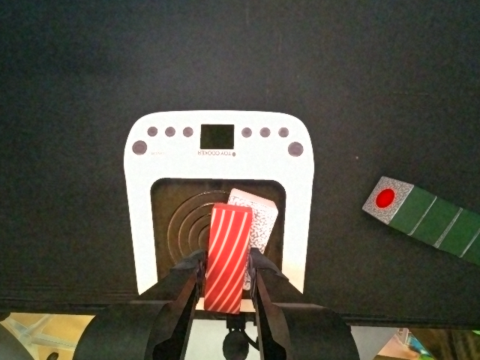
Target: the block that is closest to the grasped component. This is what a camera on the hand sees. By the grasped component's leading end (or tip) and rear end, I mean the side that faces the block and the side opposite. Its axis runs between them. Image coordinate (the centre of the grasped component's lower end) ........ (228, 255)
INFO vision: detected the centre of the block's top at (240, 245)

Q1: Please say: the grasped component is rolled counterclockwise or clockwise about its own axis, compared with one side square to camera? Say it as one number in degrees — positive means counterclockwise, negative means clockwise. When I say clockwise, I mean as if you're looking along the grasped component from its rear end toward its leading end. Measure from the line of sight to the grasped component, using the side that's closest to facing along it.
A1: 3

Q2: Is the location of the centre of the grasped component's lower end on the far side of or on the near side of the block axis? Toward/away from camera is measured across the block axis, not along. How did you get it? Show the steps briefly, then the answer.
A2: Leading end at (228, 255), block at (240, 245)
Gap along the axis ≈ 10.7 mm
Pushed straight on, it lands at (229, 247)
Its miss has a component of 3.0 px to the far side
Scale that way ≈ 1.2 px/mm
Offset = 3.0 / 1.2 = 2.5 mm
Answer: far side

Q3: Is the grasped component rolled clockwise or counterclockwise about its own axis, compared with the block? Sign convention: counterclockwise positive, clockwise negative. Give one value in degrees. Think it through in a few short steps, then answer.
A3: Across its leading end, its midline runs from (210, 253) to (245, 257)
Matched to the block, that would run from (210, 250) to (245, 260)
So it's rolled about 11° counterclockwise
Answer: 11
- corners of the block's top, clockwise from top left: (229, 193), (280, 209), (249, 292), (203, 278)
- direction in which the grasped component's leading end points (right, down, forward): [0.04, -0.20, 0.98]
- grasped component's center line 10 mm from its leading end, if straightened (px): (226, 264)
